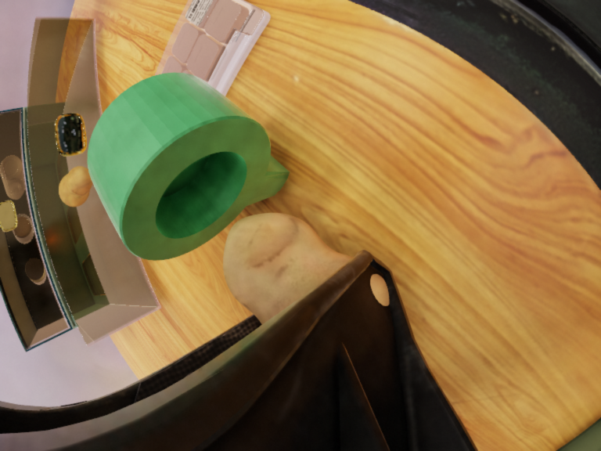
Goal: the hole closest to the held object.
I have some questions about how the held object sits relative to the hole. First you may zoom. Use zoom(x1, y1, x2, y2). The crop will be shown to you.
zoom(100, 100, 310, 310)
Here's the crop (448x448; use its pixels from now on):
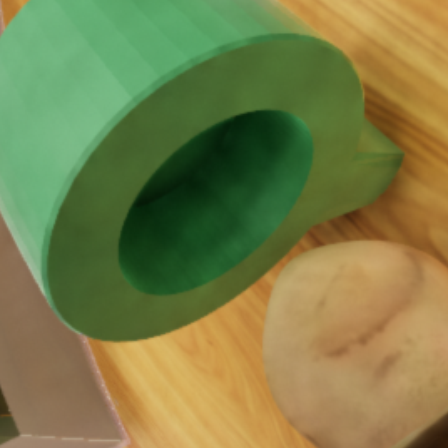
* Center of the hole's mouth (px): (221, 209)
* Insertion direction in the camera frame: [-0.70, -0.68, 0.23]
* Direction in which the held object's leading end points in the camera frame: [-0.71, -0.67, 0.22]
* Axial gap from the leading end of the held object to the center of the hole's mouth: 8 mm
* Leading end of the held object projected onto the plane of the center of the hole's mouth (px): (259, 232)
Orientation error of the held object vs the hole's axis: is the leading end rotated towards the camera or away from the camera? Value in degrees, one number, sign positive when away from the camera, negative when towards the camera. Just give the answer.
0
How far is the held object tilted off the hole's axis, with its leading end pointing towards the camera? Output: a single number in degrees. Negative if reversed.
0
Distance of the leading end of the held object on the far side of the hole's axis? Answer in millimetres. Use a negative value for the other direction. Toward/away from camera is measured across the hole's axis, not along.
13
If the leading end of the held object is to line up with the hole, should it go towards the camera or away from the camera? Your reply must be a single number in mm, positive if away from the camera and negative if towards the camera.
-13
